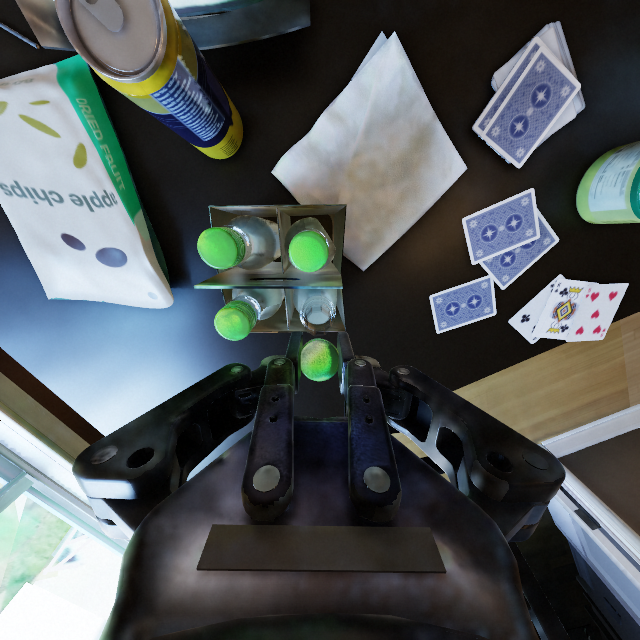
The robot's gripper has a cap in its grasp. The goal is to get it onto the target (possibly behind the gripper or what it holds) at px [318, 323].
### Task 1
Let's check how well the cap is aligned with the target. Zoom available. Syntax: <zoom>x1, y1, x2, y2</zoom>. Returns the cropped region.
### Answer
<zoom>280, 260, 400, 380</zoom>
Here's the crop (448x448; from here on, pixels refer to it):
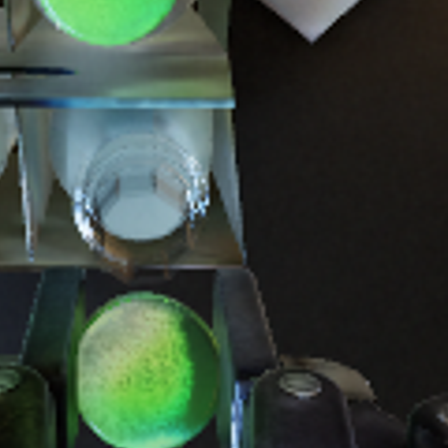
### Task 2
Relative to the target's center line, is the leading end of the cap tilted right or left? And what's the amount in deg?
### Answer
left, 2°
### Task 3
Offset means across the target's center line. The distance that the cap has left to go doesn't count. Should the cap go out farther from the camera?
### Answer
No
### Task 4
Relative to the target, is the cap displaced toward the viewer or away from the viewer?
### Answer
Away from the viewer
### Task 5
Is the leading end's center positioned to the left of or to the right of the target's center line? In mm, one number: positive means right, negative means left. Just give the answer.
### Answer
-0.8
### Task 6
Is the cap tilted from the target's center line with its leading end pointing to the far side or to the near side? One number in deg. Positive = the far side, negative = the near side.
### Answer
23
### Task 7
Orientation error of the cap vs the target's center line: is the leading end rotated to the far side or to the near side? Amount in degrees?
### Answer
far side, 23°
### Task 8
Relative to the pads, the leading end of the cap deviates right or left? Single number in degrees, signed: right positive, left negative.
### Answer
-2
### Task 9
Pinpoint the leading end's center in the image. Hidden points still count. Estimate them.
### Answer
[144, 363]
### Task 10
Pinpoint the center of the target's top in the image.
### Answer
[142, 238]
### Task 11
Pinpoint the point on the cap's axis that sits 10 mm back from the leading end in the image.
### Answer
[146, 370]
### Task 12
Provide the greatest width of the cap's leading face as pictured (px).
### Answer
143 px
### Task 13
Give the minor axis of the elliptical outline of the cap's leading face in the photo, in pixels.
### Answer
141 px
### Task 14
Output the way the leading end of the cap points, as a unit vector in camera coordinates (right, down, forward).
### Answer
[-0.05, 0.05, 1.00]
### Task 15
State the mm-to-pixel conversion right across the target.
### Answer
5.3
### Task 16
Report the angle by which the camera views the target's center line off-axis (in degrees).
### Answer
21°
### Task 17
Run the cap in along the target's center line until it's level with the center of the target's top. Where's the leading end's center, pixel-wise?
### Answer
[142, 325]
